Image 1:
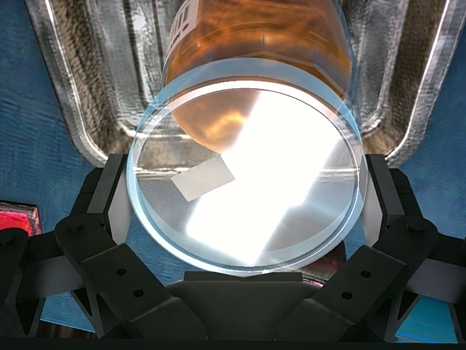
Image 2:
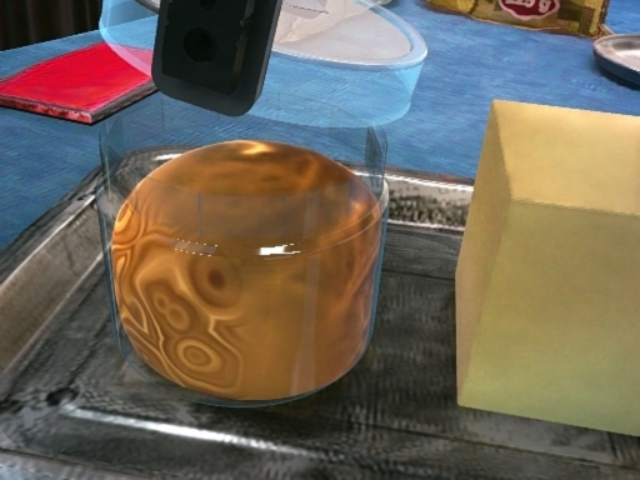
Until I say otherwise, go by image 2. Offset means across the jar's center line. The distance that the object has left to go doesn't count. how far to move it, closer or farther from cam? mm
closer, 3.8 mm
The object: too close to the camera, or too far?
Too far
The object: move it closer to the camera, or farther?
Closer
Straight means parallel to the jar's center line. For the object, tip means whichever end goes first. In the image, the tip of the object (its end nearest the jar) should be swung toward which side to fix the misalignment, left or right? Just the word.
right
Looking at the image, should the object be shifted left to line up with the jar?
Yes
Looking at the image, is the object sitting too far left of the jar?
No
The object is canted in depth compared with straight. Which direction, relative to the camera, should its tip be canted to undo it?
Toward the camera
